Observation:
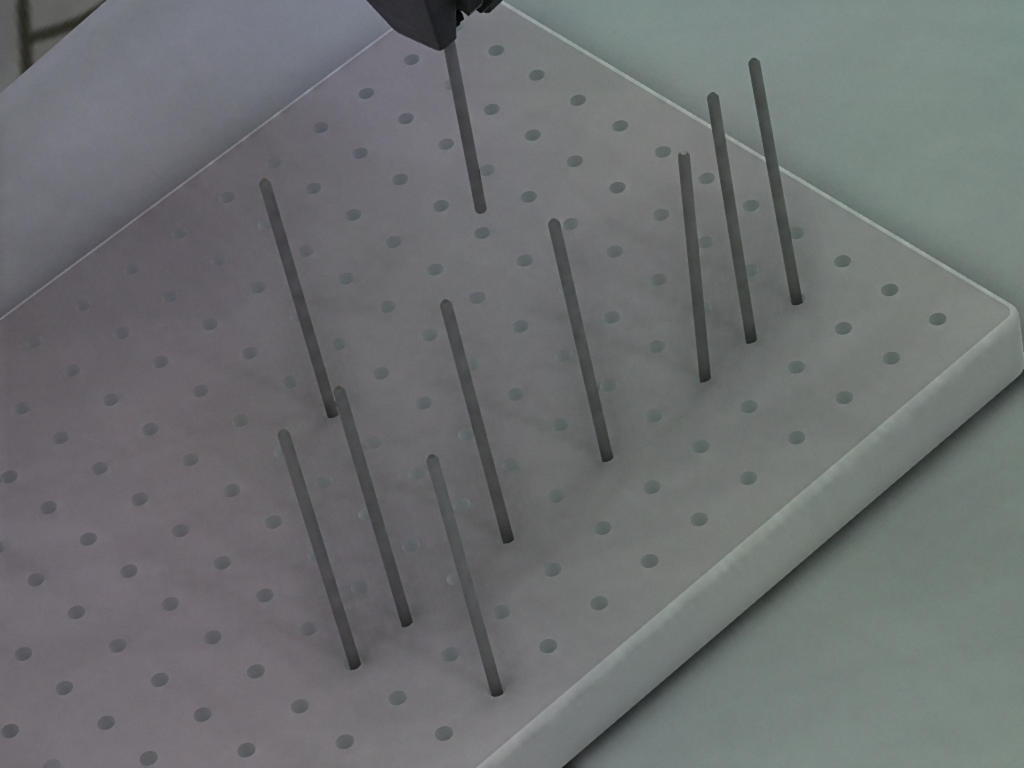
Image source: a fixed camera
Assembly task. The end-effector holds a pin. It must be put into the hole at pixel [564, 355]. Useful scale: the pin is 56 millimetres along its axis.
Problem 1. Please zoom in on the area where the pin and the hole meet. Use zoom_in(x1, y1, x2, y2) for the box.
zoom_in(180, 0, 750, 570)
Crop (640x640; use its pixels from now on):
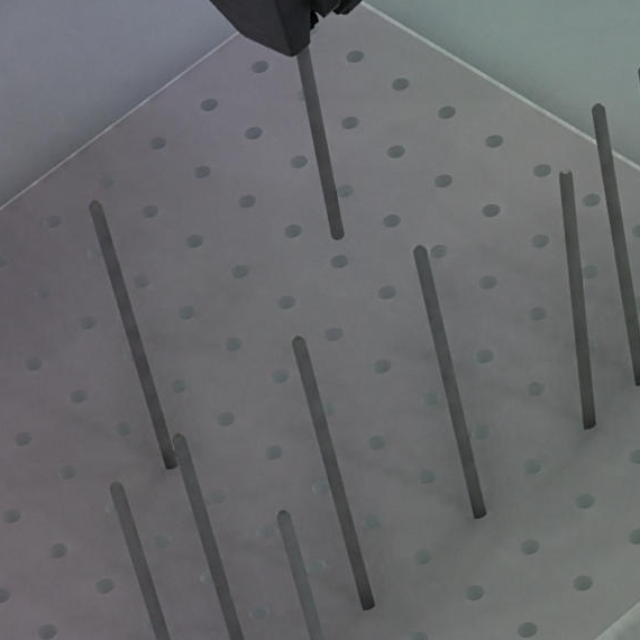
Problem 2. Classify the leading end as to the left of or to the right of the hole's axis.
Left
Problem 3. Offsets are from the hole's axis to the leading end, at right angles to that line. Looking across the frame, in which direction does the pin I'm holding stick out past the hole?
To the left.
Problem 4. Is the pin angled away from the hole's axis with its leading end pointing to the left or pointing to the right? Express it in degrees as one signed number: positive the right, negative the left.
-2
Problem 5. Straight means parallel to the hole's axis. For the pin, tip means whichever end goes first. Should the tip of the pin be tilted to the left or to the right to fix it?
The tip should be tilted to the right.
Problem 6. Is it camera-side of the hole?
Yes.
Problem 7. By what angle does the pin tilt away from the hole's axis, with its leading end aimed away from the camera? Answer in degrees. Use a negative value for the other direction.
+14
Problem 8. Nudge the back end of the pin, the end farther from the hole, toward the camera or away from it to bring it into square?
Away from it
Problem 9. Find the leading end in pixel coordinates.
[338, 237]
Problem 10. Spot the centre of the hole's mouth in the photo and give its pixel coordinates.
[431, 399]
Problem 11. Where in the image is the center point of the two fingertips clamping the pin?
[299, 9]
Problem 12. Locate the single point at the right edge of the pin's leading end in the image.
[344, 235]
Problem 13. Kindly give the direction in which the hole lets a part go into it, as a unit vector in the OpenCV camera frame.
[0.17, 0.69, 0.70]
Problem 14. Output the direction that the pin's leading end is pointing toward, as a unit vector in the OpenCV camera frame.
[0.10, 0.51, 0.86]
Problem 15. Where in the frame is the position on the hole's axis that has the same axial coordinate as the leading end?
[389, 219]
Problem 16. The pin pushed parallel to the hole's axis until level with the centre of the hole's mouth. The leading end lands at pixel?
[382, 416]
